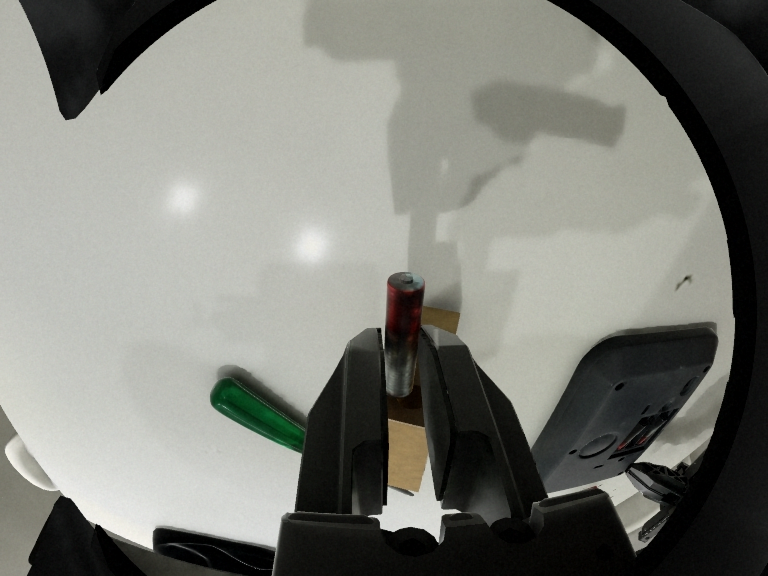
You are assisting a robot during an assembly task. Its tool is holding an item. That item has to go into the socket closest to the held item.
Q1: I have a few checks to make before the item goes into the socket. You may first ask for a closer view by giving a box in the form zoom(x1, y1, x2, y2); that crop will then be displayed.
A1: zoom(320, 310, 470, 460)
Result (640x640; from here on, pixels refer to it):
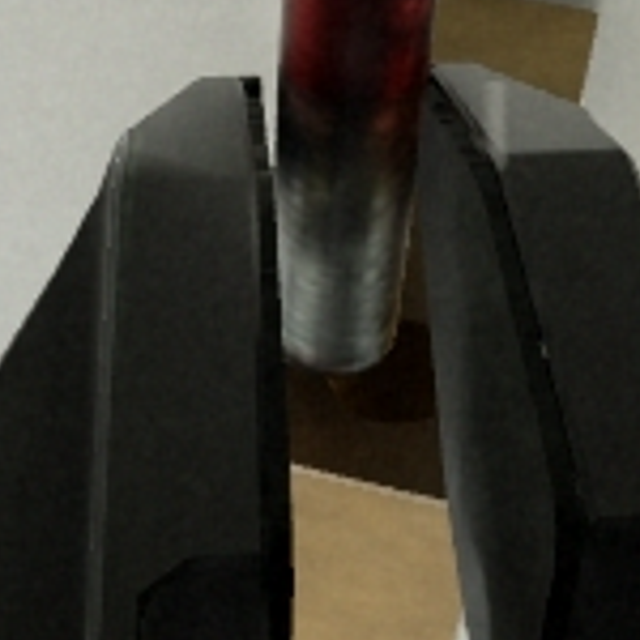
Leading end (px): [330, 334]
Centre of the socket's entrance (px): [394, 369]
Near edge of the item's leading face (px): [325, 383]
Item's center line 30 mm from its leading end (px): [355, 42]
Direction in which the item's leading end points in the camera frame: [-0.03, 0.84, 0.55]
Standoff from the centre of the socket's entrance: 1.3 mm
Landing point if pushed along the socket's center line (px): [330, 344]
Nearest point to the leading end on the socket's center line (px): [396, 359]
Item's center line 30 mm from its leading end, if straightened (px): [349, 45]
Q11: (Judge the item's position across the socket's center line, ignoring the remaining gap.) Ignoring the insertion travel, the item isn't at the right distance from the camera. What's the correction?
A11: Bring it closer to the camera.
